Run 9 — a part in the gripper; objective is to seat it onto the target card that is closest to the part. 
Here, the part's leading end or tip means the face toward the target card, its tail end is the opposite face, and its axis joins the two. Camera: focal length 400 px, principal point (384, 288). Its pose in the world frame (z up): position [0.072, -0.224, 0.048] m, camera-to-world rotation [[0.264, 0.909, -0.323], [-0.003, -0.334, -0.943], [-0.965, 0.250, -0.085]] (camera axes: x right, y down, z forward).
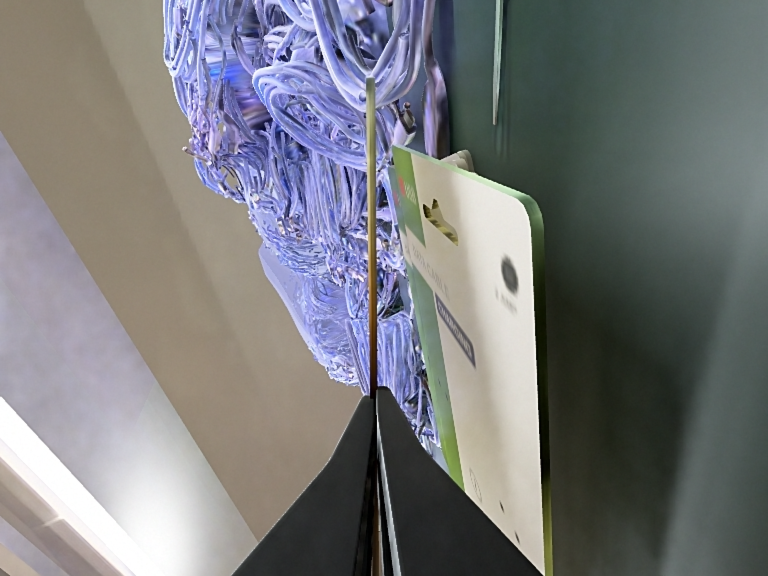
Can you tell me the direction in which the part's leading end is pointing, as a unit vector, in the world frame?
[0.24, -0.03, -0.97]
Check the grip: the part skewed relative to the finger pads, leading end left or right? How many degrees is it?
Unclear from this view: somewhere between 75.0° right and 121.0° right. A closer look or another angle would help.
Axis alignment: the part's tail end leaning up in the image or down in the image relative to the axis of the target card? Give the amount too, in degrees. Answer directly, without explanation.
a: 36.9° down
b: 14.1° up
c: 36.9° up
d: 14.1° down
b
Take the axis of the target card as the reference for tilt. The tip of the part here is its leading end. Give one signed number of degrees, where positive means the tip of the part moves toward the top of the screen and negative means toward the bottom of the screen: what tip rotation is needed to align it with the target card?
14.1
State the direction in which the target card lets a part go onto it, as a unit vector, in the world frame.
[0.00, 0.00, -1.00]
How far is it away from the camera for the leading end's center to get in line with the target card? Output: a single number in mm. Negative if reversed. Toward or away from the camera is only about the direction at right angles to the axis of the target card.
-9.1
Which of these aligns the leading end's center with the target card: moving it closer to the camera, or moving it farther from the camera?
closer
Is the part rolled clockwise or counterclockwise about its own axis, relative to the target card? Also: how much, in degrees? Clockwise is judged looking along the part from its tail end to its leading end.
counterclockwise, 9.7°
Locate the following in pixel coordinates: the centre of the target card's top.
(466, 423)
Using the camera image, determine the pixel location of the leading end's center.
(375, 362)
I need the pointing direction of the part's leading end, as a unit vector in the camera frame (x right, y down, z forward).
[1.00, -0.01, 0.03]
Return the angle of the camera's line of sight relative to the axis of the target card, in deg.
79.3°
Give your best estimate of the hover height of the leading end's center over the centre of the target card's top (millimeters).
25.6 mm
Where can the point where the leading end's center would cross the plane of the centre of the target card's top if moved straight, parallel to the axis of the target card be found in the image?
(437, 345)
